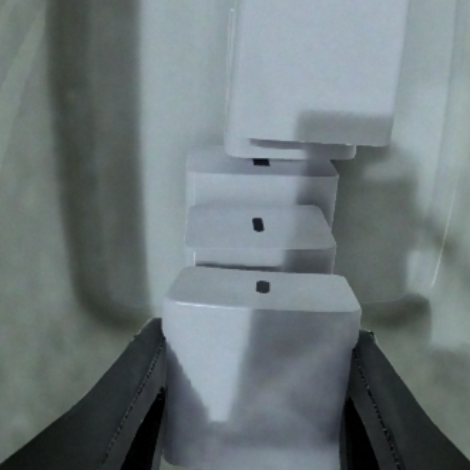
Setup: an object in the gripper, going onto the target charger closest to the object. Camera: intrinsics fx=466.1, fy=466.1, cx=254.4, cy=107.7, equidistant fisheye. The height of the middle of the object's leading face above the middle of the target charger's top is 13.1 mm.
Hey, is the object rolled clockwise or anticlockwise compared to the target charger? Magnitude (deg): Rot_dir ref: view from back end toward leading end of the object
1 degree clockwise
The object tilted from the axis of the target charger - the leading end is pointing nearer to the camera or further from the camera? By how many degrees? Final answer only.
18 degrees further
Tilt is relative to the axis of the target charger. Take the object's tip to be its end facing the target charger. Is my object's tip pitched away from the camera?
Yes.
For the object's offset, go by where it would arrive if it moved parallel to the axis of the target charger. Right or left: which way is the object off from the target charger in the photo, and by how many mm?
Left, 1 mm
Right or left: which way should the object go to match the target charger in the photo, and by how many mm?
Right, 1 mm
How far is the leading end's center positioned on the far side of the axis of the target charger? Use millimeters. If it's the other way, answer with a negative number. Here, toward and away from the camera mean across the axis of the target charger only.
0
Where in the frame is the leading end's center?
[258, 347]
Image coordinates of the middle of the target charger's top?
[258, 314]
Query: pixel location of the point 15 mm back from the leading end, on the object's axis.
[256, 375]
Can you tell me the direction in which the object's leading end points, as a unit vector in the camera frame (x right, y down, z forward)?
[0.03, 0.06, 1.00]
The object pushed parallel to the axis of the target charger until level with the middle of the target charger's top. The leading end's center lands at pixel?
[254, 315]
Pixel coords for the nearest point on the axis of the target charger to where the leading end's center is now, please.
[262, 346]
